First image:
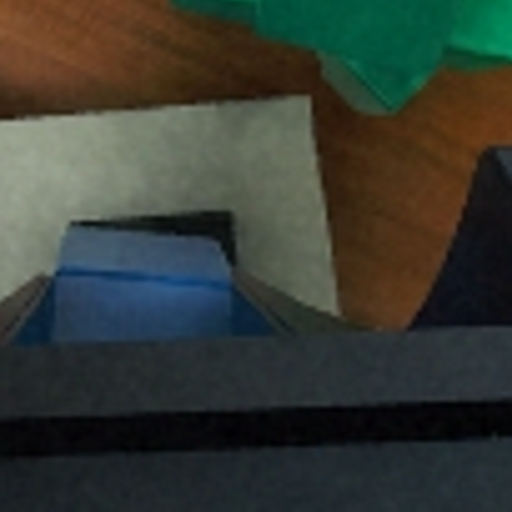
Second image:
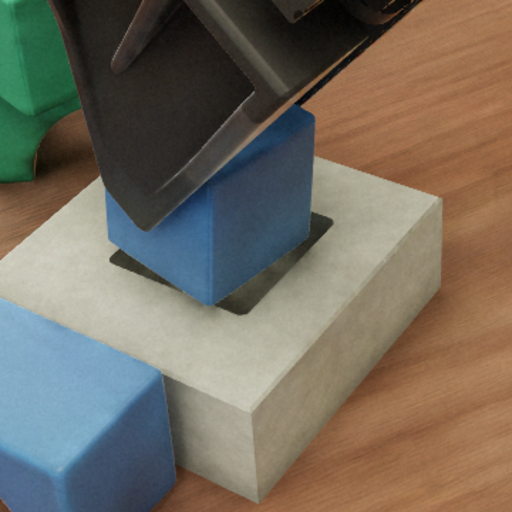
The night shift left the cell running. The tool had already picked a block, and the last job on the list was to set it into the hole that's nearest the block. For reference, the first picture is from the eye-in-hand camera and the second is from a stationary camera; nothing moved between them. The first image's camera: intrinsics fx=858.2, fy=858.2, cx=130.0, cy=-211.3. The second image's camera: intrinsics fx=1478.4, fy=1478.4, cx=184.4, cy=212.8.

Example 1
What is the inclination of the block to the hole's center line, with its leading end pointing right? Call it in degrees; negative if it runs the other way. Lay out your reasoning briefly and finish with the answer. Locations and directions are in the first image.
Leading end at (136, 317)
10 mm back along its center line: (137, 336)
If it were straight, that would be at (135, 331)
The difference has a component of 1.6 px right
At about 5.88 px/mm, that's 1.6 / 5.88 = 0.3 mm
Its rear end leans asin(0.3 / 10) = 2° that way, so its leading end points left
Answer: -2

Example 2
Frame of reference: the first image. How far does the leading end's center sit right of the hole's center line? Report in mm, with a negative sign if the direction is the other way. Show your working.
Leading end at (136, 317), hole at (157, 314)
Gap along the axis ≈ 3.0 mm
Pushed straight in, it lands at (136, 313)
Its miss has a component of 21.2 px left
Scale that way ≈ 5.43 px/mm
Offset = 21.2 / 5.43 = 3.9 mm
Answer: -3.9

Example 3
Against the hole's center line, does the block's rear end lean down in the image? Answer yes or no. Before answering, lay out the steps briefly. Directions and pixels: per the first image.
Leading end at (136, 317)
10 mm back along its center line: (137, 336)
If it were straight, that would be at (135, 331)
The difference has a component of 5.6 px down in the image
At about 6.81 px/mm, that's 5.6 / 6.81 = 0.8 mm
Its rear end leans asin(0.8 / 10) = 5° that way, so its leading end points up in the image
Answer: yes

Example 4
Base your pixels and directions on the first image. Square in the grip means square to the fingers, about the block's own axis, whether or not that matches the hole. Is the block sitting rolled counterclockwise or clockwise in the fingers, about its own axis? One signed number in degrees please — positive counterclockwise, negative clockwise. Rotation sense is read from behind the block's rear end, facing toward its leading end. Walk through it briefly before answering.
Across its leading end, its midline runs from (57, 310) to (215, 324)
Square in the fingers, that would run from (56, 320) to (215, 314)
So it's rolled about 6° clockwise
Answer: -6

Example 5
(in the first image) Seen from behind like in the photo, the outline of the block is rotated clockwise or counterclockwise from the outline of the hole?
clockwise

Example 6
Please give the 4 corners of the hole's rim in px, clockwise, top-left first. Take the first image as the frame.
(63, 223), (236, 208), (258, 411), (72, 427)

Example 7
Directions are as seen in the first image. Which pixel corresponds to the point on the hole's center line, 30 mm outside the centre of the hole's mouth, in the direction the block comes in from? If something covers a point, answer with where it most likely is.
(159, 359)

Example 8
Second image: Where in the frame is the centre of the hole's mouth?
(222, 240)

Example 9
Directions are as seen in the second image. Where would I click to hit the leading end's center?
(208, 239)

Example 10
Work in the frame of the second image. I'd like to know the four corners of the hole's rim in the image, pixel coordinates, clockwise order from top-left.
(105, 261), (202, 172), (337, 220), (244, 317)

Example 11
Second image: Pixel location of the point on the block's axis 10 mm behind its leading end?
(208, 199)

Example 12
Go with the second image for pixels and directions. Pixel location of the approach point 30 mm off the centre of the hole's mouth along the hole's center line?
(210, 114)

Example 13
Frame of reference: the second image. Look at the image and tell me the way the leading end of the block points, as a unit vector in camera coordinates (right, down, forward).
[0.01, 0.77, 0.64]

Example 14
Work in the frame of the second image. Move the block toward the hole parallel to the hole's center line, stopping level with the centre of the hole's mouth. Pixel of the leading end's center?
(209, 251)

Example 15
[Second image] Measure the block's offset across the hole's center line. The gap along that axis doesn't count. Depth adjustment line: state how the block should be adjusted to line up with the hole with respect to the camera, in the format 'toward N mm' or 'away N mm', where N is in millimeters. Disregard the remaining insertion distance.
away 2.9 mm

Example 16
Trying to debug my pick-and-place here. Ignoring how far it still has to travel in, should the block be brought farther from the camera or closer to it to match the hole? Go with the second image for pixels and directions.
Farther

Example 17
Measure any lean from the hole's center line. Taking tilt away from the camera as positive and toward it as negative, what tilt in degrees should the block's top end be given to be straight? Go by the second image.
+2°

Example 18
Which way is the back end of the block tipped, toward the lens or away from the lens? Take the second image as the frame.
Toward the lens
